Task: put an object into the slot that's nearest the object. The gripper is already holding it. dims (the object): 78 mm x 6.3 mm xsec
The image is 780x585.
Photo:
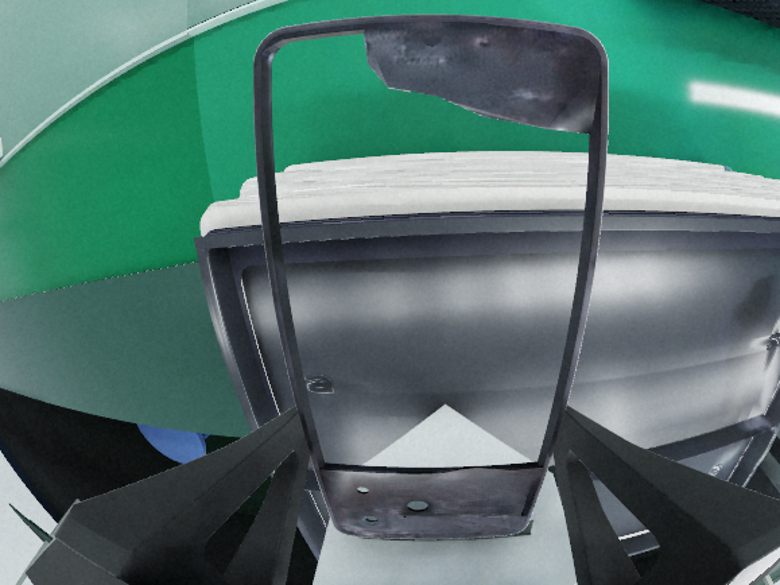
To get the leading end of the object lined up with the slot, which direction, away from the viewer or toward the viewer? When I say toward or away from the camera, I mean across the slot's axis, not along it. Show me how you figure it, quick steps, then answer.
Leading end at (430, 534), slot at (446, 533)
Gap along the axis ≈ 11.2 mm
Pushed straight in, it lands at (432, 546)
Its miss has a component of 11.8 px toward the viewer
Scale that way ≈ 1.84 px/mm
Offset = 11.8 / 1.84 = 6.4 mm
=> Away

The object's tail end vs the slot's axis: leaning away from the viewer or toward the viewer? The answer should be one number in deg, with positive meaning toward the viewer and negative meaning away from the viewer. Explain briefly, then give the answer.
If it were straight, the object would be seen about 30° from end-on
It's seen about 29° from end-on
Its tail end leans 30 - 29 = 1° toward the viewer, so its leading end points away from the viewer
=> 1

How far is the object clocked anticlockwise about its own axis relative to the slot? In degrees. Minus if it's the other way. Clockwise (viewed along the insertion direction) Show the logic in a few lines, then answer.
Across its leading end, its midline runs from (345, 530) to (515, 529)
Matched to the slot, that would run from (346, 528) to (516, 531)
So it's rolled about 2° anticlockwise
=> 2

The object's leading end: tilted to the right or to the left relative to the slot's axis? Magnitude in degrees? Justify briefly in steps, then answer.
Leading end at (430, 534)
50 mm back along its center line: (431, 461)
If it were straight, that would be at (423, 459)
The difference has a component of 8.1 px to the right
At about 3.14 px/mm, that's 8.1 / 3.14 = 2.6 mm
Its tail end leans asin(2.6 / 50) = 3° that way, so its leading end points to the left
=> 3° left

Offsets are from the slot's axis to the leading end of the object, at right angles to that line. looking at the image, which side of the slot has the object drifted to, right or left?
left

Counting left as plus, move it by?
-6.7 mm

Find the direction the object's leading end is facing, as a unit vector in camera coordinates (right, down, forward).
[0.01, 0.94, 0.35]

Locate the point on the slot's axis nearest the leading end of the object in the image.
(446, 521)
